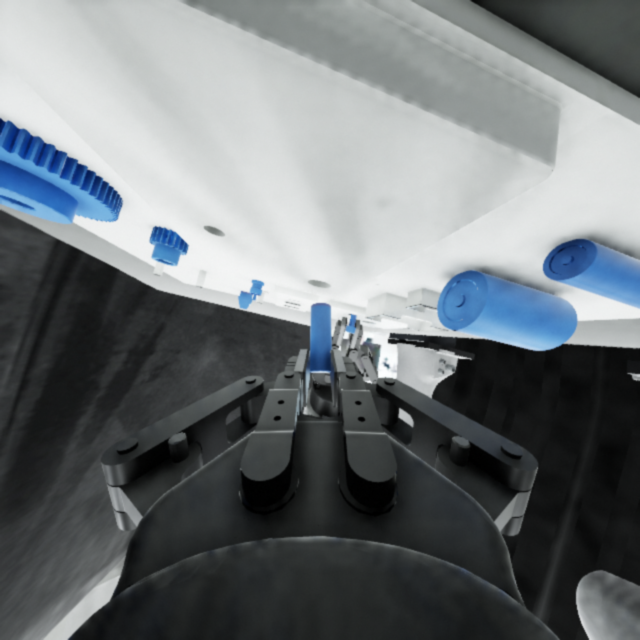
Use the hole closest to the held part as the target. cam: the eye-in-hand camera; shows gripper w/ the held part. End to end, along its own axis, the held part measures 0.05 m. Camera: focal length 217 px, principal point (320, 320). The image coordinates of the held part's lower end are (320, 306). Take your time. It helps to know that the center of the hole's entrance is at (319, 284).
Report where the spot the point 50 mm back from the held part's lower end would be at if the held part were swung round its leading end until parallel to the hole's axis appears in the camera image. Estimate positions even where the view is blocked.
(307, 370)
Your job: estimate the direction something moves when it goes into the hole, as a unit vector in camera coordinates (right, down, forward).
[0.20, -0.97, 0.10]
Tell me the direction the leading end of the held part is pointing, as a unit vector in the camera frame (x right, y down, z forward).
[0.00, -0.95, 0.30]
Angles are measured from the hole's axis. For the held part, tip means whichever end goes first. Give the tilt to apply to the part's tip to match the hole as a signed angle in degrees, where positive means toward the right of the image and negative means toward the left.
+11°
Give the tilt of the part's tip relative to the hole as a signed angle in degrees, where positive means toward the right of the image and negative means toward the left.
-11°
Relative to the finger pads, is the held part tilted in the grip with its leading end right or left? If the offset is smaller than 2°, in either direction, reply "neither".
neither
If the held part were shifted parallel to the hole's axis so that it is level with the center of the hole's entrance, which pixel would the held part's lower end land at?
(323, 291)
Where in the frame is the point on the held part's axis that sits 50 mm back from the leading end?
(320, 371)
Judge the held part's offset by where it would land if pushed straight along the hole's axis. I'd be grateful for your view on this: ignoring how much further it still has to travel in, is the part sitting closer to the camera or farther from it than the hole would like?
farther
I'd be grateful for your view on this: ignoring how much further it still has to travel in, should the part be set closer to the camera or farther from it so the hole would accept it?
closer
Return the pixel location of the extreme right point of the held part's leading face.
(331, 306)
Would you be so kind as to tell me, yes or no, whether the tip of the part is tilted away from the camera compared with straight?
Yes
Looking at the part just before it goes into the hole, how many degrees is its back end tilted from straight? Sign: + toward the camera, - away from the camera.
+12°
